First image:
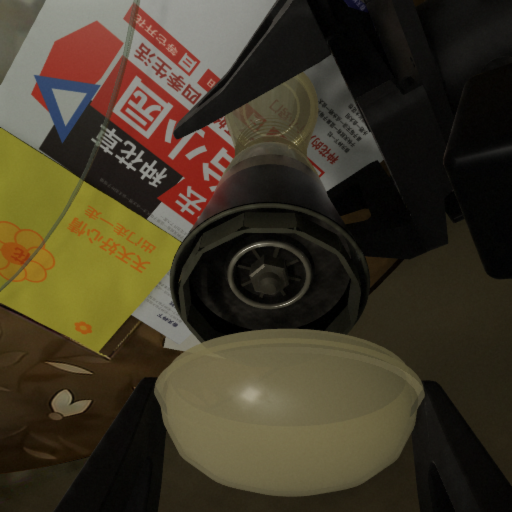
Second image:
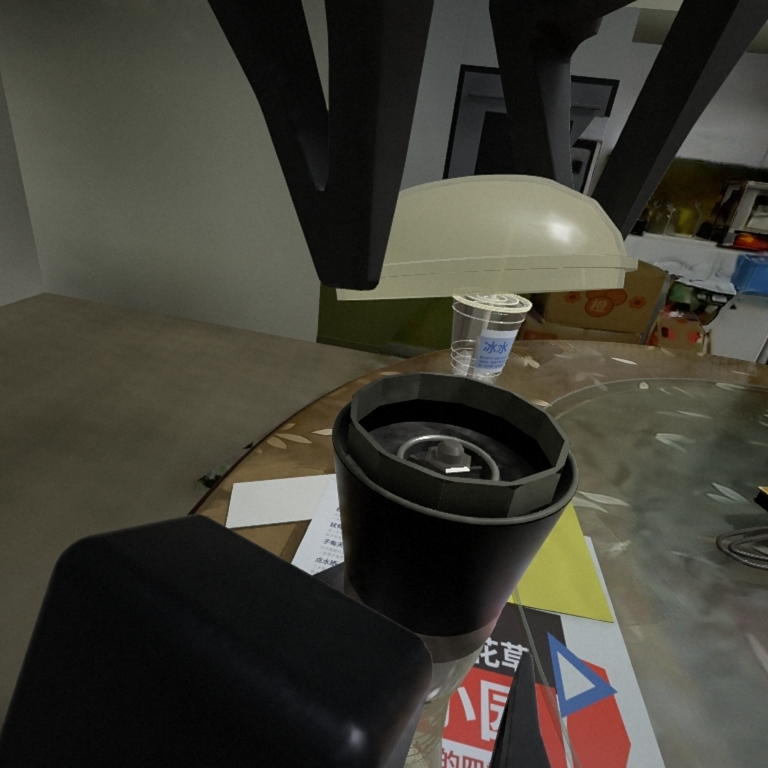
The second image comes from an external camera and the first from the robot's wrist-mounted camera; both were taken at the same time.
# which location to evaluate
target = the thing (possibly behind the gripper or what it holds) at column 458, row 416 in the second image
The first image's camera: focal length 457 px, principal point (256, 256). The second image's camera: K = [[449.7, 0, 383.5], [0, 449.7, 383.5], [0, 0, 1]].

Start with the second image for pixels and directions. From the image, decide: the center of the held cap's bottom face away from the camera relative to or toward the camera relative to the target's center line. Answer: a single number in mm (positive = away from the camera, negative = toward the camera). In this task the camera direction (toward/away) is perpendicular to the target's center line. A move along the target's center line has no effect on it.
-3.5
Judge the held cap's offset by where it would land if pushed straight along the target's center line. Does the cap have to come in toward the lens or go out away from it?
out
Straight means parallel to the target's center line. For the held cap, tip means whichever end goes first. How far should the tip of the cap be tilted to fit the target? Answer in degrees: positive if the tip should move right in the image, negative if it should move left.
-12°
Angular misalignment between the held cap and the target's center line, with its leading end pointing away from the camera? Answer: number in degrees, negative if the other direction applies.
-13
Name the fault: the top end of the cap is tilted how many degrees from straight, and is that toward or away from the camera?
13 degrees away from the camera
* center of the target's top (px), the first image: (268, 305)
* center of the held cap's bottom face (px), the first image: (286, 388)
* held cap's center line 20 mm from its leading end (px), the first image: (288, 485)
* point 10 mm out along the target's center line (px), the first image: (268, 330)
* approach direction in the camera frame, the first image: [0.03, -0.56, 0.83]
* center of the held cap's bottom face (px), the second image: (471, 294)
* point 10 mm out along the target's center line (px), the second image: (466, 378)
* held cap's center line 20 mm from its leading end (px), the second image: (471, 189)
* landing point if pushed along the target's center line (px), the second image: (445, 421)
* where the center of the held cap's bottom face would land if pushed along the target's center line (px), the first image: (284, 303)
